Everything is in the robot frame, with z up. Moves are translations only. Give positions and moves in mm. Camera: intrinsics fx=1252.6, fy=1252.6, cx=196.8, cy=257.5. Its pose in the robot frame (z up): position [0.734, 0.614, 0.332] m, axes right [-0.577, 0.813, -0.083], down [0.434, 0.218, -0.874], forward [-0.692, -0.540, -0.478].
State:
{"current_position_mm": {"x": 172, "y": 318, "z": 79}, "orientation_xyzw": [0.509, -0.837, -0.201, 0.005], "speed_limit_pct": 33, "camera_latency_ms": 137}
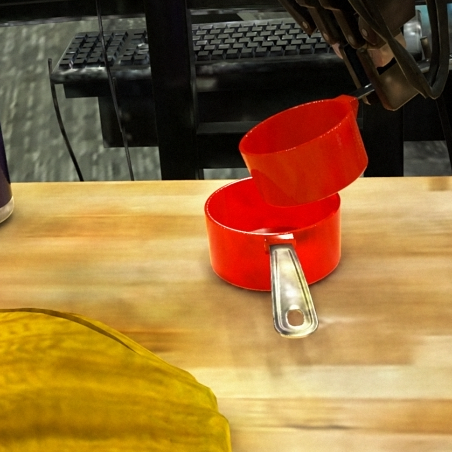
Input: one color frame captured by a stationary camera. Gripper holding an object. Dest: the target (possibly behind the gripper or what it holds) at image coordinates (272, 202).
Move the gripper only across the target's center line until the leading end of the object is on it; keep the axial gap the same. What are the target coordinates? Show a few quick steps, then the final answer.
Now at {"x": 172, "y": 318, "z": 79}
Move by {"x": 15, "y": -18, "z": 0}
x: 172 + 15 = 187
y: 318 - 18 = 300
z: 79 + 0 = 79
So: {"x": 187, "y": 300, "z": 79}
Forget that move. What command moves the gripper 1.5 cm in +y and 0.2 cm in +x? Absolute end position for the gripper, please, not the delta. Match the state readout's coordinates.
{"x": 174, "y": 333, "z": 79}
